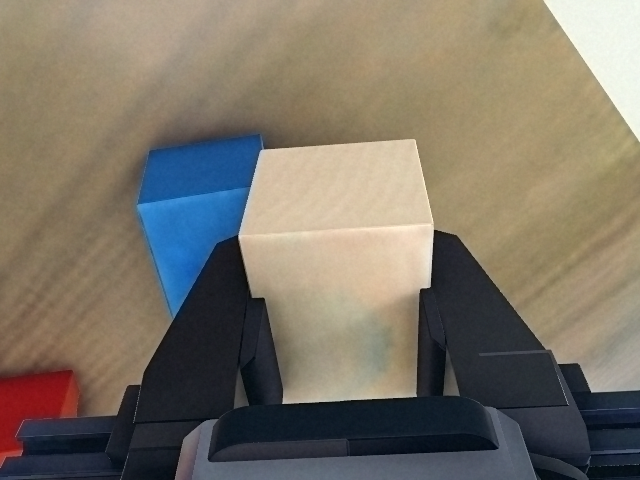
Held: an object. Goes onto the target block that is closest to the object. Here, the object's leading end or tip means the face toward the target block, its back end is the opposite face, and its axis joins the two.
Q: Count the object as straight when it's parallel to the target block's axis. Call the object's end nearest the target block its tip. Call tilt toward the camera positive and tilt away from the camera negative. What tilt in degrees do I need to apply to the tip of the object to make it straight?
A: -3°
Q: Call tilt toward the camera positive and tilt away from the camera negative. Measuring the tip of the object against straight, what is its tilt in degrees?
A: +3°
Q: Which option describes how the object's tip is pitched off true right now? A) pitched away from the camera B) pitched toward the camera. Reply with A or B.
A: B
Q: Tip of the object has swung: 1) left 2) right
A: 2
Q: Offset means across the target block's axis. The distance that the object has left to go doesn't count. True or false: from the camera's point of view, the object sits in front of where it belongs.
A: True
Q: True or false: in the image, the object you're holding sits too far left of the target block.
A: False
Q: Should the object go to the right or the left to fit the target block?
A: It should go to the left.
